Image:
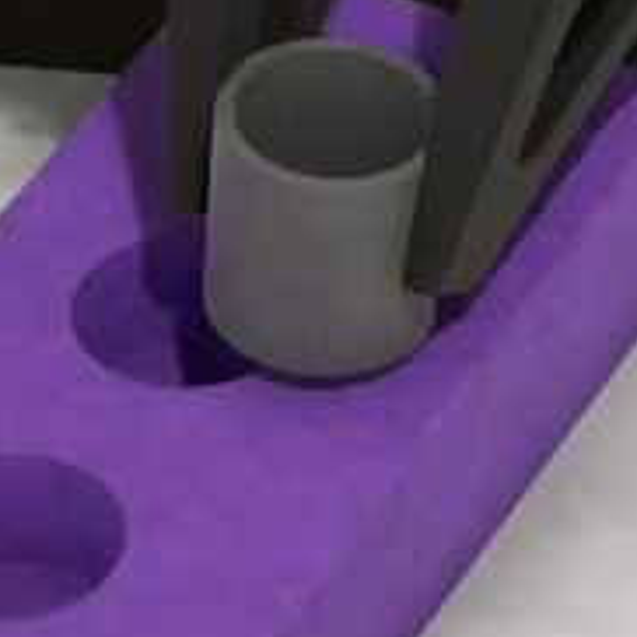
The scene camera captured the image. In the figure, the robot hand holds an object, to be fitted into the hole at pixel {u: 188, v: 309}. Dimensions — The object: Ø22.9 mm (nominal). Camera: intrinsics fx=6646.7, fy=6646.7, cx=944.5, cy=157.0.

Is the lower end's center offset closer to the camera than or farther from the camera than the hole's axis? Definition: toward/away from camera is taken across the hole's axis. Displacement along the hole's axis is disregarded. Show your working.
Lower end at (319, 297), hole at (188, 309)
Gap along the axis ≈ 3.2 mm
Pushed straight in, it lands at (320, 322)
Its miss has a component of 17.5 px closer to the camera
Scale that way ≈ 6.5 px/mm
Offset = 17.5 / 6.5 = 2.7 mm
=> closer
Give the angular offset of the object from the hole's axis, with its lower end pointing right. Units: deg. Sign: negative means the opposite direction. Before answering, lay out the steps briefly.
Lower end at (319, 297)
20 mm back along its center line: (331, 145)
If it were straight, that would be at (315, 141)
The difference has a component of 15.2 px right
At about 10.31 px/mm, that's 15.2 / 10.31 = 1.5 mm
Its tail end leans asin(1.5 / 20) = 4° that way, so its lower end points left
=> -4
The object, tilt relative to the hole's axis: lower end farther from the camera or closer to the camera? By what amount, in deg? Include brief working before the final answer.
Lower end at (319, 297)
20 mm back along its center line: (331, 145)
If it were straight, that would be at (315, 141)
The difference has a component of 3.9 px closer to the camera
At about 6.45 px/mm, that's 3.9 / 6.45 = 0.6 mm
Its tail end leans asin(0.6 / 20) = 2° that way, so its lower end points farther from the camera
=> 2 degrees farther
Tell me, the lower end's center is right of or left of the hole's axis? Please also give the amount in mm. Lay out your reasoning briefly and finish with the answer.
Lower end at (319, 297), hole at (188, 309)
Gap along the axis ≈ 3.2 mm
Pushed straight in, it lands at (320, 322)
Its miss has a component of 130.9 px right
Scale that way ≈ 10.09 px/mm
Offset = 130.9 / 10.09 = 13.0 mm
=> 13.0 mm right
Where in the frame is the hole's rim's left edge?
(69, 313)
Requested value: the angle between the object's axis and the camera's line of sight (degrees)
48
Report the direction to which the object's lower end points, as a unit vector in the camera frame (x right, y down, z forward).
[-0.12, 0.76, 0.64]
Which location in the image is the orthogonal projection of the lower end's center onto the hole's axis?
(187, 284)
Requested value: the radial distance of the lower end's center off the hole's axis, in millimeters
13.2
